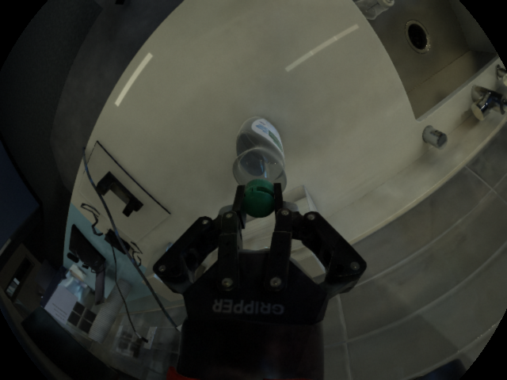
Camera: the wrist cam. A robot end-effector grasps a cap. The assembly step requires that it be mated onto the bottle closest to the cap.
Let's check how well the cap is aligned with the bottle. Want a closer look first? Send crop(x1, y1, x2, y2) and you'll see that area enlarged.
crop(200, 130, 300, 230)
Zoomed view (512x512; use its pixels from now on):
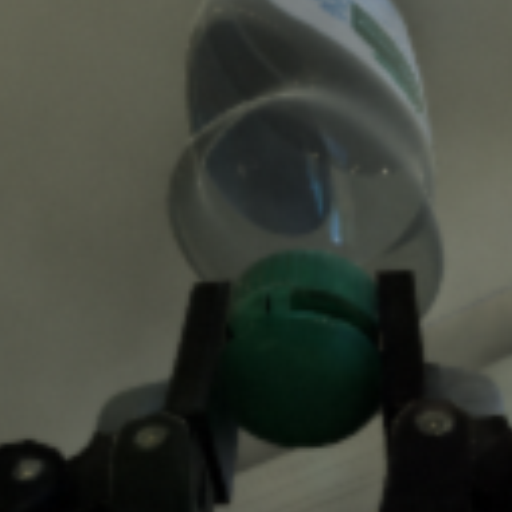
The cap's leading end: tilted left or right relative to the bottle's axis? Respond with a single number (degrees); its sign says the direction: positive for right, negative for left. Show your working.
Leading end at [305, 317]
20 mm back along its center line: [301, 385]
If it were straight, that would be at [301, 383]
The difference has a component of 0.1 px left
At about 5.98 px/mm, that's 0.1 / 5.98 = 0.0 mm
Its back end leans asin(0.0 / 20) = 0° that way
Answer: 0
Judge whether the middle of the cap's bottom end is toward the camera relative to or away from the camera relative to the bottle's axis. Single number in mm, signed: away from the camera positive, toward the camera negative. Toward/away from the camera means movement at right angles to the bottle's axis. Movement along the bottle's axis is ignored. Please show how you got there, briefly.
Leading end at [305, 317], bottle at [303, 302]
Gap along the axis ≈ 13.7 mm
Pushed straight on, it lands at [307, 278]
Its miss has a component of 23.7 px toward the camera
Scale that way ≈ 4.3 px/mm
Offset = 23.7 / 4.3 = 5.5 mm
Answer: -5.5
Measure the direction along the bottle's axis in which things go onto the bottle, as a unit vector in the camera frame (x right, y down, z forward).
[0.06, -0.54, 0.84]
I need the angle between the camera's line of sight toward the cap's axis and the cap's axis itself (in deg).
34 degrees
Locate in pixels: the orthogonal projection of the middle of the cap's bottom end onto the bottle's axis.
[300, 342]
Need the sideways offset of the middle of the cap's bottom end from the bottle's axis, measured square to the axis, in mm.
5.5 mm
